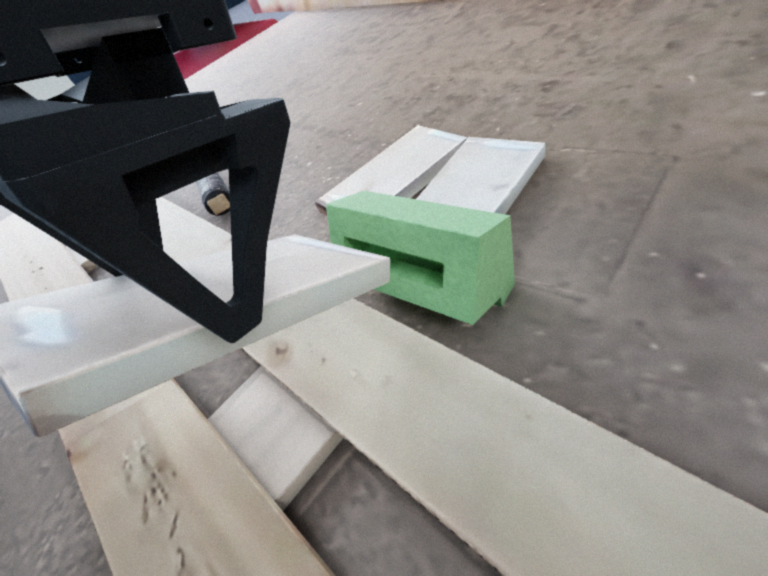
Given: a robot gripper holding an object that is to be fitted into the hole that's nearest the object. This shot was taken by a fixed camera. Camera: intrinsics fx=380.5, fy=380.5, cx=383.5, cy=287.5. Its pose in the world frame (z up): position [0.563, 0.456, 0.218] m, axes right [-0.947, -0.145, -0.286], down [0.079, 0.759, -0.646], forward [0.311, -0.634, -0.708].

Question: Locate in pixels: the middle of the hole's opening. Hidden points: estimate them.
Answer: (389, 261)
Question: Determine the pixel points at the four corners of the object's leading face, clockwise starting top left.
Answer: (296, 233), (391, 257), (390, 282), (298, 255)
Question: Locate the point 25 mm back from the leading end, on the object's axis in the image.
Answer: (308, 266)
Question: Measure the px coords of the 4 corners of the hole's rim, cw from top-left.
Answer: (343, 236), (443, 263), (442, 290), (345, 259)
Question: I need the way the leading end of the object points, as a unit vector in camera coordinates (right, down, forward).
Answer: [0.62, -0.29, 0.73]
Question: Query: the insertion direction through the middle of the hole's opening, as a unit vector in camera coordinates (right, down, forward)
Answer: [0.63, -0.40, 0.67]
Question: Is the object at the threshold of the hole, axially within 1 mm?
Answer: no
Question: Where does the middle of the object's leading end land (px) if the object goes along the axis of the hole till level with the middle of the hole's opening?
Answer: (373, 239)
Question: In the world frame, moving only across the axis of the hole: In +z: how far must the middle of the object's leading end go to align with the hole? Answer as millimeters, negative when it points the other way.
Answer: -11.8
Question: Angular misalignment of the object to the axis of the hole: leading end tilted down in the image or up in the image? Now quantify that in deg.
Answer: 6° down
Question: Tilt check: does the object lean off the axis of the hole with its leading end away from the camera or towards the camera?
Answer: away
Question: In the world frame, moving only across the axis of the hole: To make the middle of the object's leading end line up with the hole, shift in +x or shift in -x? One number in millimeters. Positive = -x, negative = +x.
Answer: 8.8
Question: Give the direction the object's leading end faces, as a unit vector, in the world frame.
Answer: [-0.38, -0.77, -0.51]
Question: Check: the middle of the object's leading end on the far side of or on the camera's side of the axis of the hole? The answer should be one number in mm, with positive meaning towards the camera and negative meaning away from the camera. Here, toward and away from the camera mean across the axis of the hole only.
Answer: -3.2
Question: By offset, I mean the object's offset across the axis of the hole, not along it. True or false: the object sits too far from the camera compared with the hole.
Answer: True
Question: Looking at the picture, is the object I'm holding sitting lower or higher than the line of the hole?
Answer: higher
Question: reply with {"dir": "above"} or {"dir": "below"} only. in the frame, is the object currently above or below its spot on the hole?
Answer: {"dir": "above"}
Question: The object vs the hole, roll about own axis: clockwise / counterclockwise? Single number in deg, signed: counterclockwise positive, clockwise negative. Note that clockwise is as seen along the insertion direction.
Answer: 2
